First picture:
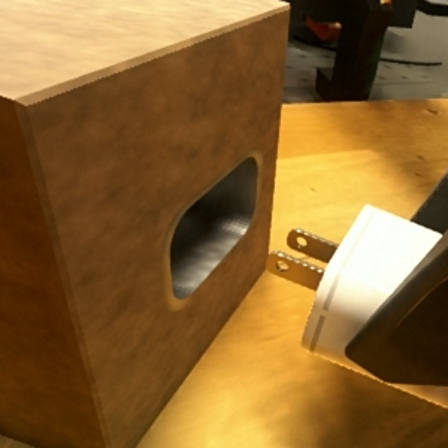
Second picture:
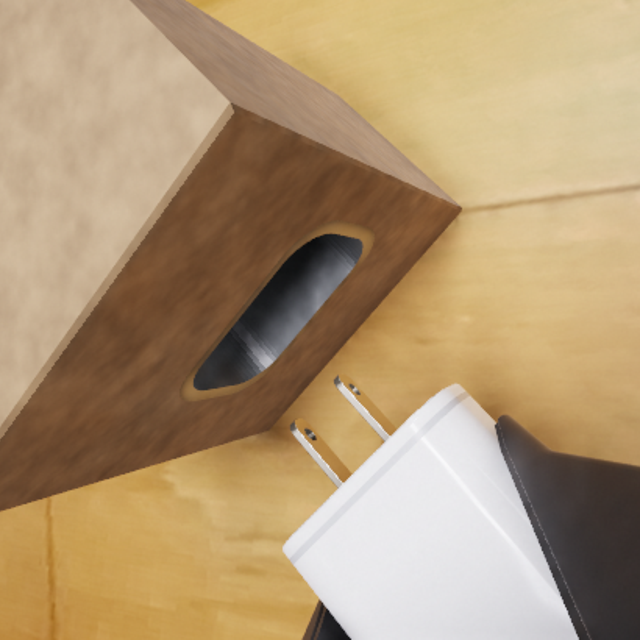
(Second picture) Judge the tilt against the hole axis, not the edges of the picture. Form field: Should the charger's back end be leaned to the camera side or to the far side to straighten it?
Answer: The back end should be leaned 4° to the camera side.
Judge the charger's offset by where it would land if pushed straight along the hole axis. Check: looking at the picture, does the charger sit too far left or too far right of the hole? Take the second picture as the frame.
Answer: Too far left
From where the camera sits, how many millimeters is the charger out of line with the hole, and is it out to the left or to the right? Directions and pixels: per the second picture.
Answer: 5 mm, to the left
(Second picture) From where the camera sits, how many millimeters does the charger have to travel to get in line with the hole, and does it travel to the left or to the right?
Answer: 5 mm, to the right
